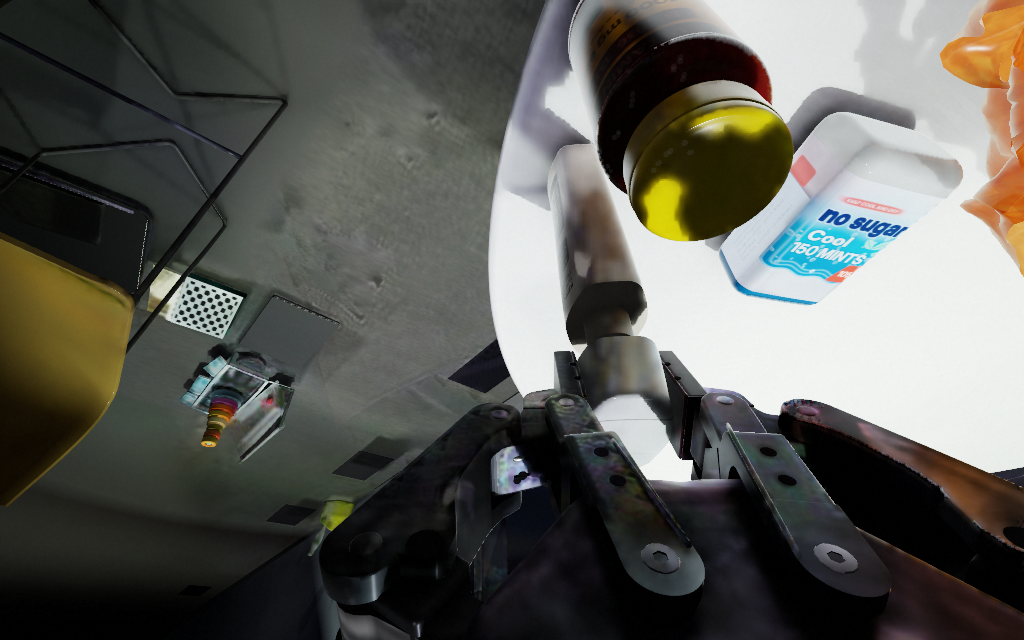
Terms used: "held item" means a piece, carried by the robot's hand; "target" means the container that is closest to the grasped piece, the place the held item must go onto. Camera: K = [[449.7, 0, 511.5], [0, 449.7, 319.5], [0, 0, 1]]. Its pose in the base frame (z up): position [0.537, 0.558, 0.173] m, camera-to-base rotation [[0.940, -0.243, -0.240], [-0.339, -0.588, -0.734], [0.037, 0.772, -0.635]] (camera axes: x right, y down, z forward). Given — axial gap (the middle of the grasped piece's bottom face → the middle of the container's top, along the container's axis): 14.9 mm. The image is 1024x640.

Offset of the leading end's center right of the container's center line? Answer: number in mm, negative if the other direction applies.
-2

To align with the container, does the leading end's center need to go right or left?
Right

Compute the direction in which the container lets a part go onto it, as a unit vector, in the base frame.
[0.00, 0.00, -1.00]

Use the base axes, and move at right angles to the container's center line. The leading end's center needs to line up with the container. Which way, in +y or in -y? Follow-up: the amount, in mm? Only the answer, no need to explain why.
-y, 2 mm

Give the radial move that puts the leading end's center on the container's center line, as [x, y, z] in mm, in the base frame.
[1.5, -2.2, 0.0]

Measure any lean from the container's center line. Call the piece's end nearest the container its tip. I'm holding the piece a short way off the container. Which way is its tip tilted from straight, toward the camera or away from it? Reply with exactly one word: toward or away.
away

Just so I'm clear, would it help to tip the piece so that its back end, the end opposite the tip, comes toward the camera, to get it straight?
No

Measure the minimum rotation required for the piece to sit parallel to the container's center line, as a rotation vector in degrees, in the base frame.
[5, 0, 0]

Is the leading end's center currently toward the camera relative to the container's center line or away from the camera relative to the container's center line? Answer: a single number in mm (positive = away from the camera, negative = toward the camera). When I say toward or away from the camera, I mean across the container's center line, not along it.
-2

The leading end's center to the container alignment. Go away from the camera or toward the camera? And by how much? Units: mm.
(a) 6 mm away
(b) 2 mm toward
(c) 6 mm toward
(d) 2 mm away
d
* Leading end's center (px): (615, 379)
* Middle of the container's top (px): (612, 347)
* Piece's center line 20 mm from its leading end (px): (624, 429)
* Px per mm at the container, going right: 2.7
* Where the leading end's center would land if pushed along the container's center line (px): (607, 345)
